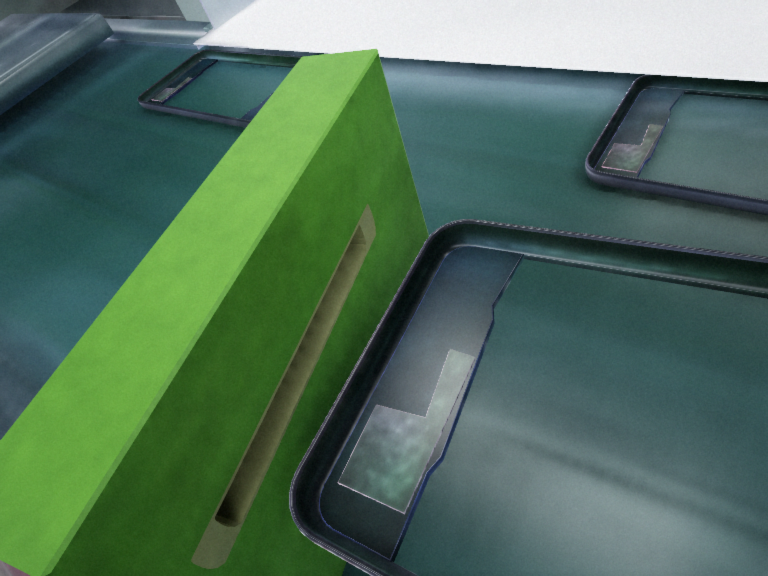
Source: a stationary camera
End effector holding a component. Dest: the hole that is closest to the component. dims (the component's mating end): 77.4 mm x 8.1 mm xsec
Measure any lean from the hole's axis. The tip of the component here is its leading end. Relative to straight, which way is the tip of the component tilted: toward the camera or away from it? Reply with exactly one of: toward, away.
away
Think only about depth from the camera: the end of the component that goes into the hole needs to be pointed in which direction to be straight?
Toward the camera
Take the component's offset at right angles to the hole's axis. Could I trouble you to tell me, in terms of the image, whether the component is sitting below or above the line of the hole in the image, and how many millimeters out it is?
Above, 4 mm
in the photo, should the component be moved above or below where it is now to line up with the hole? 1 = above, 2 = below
2
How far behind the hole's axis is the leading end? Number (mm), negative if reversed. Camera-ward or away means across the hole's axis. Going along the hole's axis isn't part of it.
-2
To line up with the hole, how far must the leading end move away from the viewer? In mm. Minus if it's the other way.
+2
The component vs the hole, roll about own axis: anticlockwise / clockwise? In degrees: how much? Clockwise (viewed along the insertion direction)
Anticlockwise, 1 degree
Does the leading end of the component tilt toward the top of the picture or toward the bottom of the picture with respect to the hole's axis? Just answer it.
Up
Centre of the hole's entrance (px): x=307, y=354
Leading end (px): x=373, y=349
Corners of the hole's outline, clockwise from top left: x=359, y=224, x=368, y=246, x=236, y=532, x=213, y=519
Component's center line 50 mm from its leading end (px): x=620, y=422
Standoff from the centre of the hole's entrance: 17 mm
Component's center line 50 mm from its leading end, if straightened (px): x=625, y=388
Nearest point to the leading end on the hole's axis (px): x=373, y=365
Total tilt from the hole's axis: 9 degrees
